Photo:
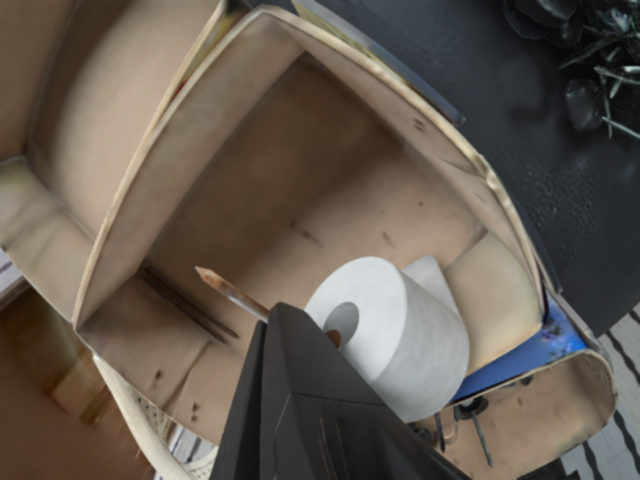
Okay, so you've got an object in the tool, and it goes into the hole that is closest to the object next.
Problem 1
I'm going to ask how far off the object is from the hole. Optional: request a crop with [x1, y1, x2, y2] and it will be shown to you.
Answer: [100, 170, 400, 470]
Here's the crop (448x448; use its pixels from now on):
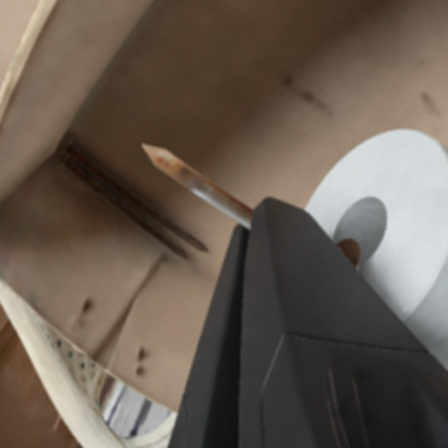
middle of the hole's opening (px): (358, 232)
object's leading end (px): (339, 274)
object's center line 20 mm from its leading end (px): (256, 223)
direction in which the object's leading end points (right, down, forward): [0.77, 0.59, 0.24]
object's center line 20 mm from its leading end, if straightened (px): (256, 237)
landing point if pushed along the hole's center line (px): (350, 279)
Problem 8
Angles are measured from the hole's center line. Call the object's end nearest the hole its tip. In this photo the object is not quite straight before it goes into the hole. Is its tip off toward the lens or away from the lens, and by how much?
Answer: Toward the lens, 10°
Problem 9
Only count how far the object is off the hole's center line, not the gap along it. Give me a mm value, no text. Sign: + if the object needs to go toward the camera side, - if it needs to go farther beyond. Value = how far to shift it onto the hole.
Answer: -4.5
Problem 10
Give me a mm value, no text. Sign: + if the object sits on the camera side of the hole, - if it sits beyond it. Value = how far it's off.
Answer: 4.5
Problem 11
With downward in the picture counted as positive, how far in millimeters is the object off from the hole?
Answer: +9.6 mm
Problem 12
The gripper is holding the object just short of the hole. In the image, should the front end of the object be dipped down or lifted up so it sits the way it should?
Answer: up
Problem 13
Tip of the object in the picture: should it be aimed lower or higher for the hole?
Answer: higher
